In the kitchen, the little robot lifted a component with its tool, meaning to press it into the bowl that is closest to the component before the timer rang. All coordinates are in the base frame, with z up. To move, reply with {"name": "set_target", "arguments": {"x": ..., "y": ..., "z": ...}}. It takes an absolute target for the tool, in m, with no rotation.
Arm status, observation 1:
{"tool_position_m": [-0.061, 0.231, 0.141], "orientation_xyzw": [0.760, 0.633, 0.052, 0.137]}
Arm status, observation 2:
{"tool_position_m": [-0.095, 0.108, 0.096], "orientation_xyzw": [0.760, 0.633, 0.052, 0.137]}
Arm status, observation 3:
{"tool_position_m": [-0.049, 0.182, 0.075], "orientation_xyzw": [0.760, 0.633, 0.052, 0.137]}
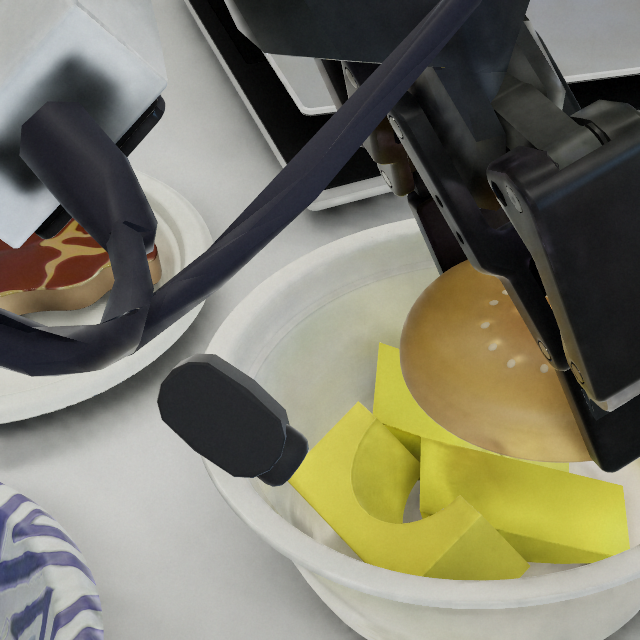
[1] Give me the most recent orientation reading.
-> [0.760, 0.633, 0.052, 0.137]
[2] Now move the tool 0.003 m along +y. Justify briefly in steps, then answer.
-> Now at [-0.049, 0.182, 0.075]
Move by [0.000, 0.003, 0.000]
x: -0.049 + 0.000 = -0.049
y: 0.182 + 0.003 = 0.185
z: 0.075 + 0.000 = 0.075
Answer: {"name": "set_target", "arguments": {"x": -0.049, "y": 0.185, "z": 0.075}}
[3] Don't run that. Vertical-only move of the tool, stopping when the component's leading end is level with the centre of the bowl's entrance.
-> {"name": "set_target", "arguments": {"x": -0.049, "y": 0.182, "z": 0.052}}
